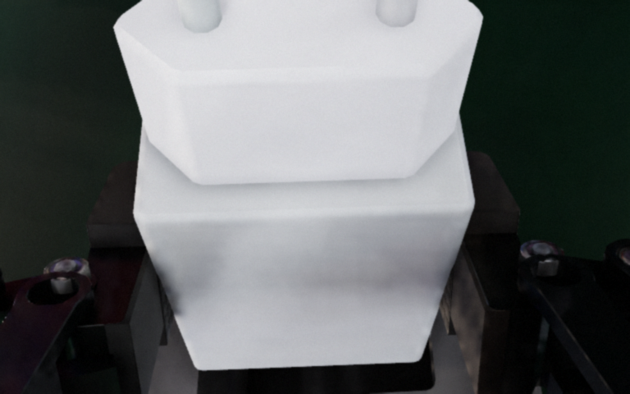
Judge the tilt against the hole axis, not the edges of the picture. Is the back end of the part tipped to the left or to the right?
right
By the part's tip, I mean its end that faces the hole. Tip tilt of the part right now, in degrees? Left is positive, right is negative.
+8°
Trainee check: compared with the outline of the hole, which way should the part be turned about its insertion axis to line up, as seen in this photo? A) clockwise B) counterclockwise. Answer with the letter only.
A
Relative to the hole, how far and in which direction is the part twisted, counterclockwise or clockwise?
It's twisted 2° counterclockwise.
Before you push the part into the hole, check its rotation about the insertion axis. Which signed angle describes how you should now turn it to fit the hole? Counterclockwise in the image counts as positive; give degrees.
-2°
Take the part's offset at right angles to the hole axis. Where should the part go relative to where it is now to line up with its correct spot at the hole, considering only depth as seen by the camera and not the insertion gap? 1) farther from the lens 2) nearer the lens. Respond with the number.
2
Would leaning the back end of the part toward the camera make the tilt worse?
Yes
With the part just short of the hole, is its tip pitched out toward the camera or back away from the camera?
Back away from the camera
